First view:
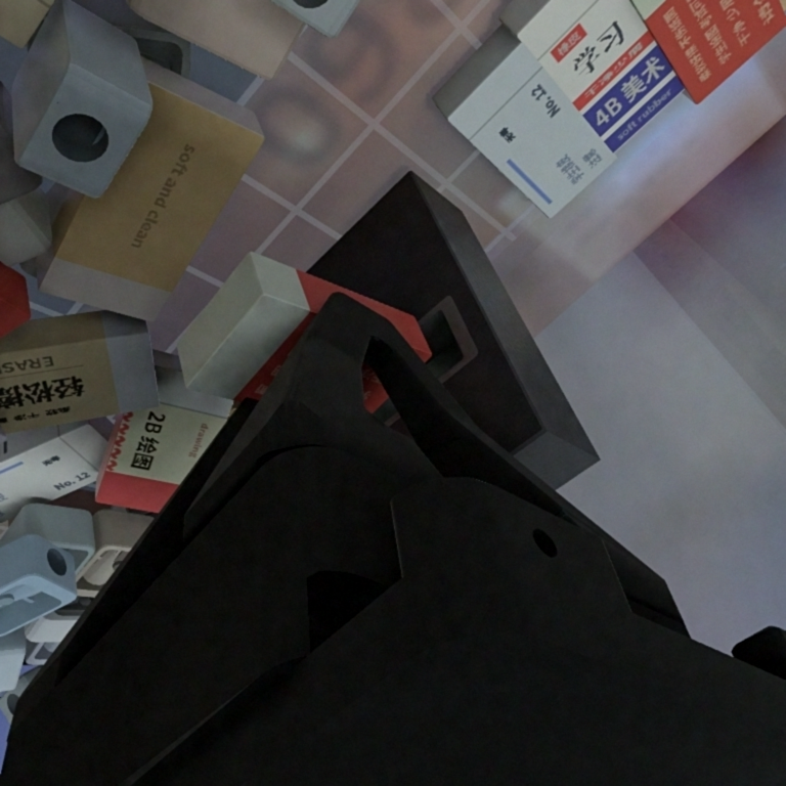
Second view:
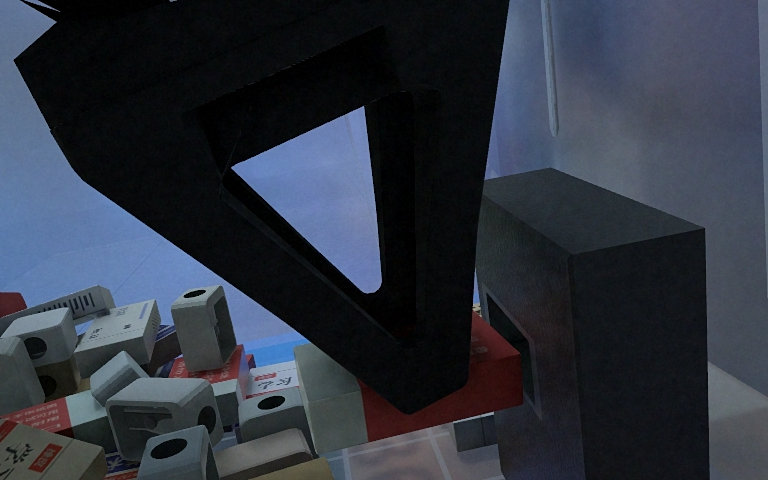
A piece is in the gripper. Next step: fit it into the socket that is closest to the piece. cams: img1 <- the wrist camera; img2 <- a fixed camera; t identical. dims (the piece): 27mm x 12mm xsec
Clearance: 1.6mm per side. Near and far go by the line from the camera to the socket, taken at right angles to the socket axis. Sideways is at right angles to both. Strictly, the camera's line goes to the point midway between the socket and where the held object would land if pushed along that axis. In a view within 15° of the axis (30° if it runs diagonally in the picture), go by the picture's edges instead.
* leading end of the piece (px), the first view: [385, 373]
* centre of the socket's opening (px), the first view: [403, 373]
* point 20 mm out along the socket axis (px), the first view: [342, 342]
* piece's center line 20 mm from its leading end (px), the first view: [316, 352]
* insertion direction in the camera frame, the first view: [0.65, 0.30, 0.70]
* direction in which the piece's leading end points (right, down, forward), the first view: [0.71, 0.21, 0.68]
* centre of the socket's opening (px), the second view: [508, 344]
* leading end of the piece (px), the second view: [496, 352]
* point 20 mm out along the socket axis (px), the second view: [423, 362]
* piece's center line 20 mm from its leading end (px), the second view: [411, 372]
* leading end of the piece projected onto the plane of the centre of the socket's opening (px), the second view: [512, 349]
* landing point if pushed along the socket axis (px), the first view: [395, 379]

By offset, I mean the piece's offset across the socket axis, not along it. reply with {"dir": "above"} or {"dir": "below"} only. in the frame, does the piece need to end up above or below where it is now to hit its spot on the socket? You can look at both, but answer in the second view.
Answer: {"dir": "above"}

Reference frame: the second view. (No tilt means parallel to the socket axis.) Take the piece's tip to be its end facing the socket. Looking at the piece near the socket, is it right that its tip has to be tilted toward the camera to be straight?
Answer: Yes

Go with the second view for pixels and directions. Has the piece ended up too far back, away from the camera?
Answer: No

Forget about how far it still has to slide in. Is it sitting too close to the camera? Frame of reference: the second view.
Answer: Yes

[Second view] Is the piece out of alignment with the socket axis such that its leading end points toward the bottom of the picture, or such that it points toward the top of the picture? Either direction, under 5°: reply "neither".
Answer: neither

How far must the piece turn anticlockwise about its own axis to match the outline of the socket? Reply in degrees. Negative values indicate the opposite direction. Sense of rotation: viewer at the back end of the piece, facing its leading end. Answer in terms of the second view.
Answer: 0

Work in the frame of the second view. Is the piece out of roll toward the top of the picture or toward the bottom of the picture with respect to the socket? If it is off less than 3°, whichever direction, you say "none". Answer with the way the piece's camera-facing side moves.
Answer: none

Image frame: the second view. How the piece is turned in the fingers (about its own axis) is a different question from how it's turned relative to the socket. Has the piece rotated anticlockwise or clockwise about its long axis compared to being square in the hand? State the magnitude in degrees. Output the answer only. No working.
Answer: 2° clockwise

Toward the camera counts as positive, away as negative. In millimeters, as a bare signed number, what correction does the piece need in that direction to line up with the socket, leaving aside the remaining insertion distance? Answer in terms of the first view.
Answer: 1.4

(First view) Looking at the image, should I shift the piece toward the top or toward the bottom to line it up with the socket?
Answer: Shift it toward the top of the image.

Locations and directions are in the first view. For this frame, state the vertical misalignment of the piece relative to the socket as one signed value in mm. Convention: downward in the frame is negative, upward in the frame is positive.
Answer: -1.9 mm
